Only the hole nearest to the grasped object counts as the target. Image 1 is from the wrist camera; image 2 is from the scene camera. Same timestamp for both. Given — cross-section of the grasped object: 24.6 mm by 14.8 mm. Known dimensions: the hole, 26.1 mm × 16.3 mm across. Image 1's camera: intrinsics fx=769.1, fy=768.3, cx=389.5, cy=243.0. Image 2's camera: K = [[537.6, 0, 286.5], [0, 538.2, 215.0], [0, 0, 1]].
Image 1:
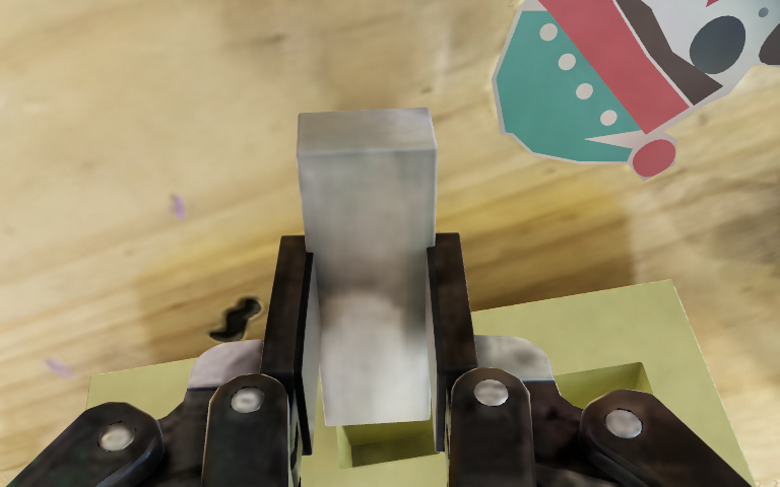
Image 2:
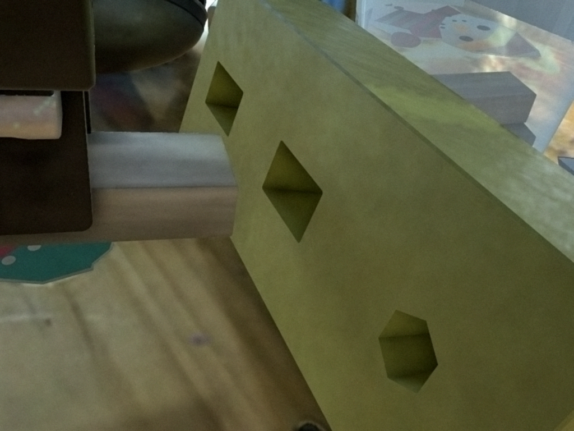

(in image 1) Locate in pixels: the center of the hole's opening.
(386, 431)
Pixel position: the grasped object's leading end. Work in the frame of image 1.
(376, 399)
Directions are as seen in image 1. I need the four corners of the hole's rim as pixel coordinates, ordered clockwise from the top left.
(335, 411), (431, 395), (440, 453), (339, 469)
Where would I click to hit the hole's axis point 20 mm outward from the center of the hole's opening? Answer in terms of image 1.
(374, 397)
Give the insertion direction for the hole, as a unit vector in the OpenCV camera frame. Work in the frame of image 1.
[0.14, 0.61, 0.78]
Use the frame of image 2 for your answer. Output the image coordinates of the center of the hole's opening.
(289, 189)
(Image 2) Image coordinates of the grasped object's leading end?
(226, 183)
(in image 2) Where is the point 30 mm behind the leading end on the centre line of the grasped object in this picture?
(99, 185)
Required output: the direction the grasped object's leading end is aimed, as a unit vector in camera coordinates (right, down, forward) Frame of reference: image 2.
[0.95, -0.03, 0.32]
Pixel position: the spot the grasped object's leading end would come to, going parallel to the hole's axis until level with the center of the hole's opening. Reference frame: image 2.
(289, 189)
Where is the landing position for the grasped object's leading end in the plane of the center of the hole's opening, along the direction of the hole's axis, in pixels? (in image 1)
(387, 431)
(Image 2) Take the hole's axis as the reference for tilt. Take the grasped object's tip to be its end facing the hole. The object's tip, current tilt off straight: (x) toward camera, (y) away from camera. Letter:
x
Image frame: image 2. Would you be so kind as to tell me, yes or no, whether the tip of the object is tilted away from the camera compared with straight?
No
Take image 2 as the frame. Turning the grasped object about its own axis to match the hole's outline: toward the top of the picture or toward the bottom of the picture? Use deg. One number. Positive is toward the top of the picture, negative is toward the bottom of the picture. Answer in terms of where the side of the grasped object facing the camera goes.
1
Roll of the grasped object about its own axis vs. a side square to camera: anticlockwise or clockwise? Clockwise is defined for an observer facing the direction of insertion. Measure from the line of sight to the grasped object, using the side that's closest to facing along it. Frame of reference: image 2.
Clockwise
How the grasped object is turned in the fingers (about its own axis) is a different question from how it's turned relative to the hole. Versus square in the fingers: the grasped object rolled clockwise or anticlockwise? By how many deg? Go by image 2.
Anticlockwise, 3 deg
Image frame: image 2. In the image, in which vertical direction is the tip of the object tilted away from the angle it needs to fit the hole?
Up
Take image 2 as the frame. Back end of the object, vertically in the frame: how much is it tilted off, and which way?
6°, down
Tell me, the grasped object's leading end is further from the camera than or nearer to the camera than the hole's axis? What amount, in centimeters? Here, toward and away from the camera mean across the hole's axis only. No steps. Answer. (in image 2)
Further, 0.01 cm
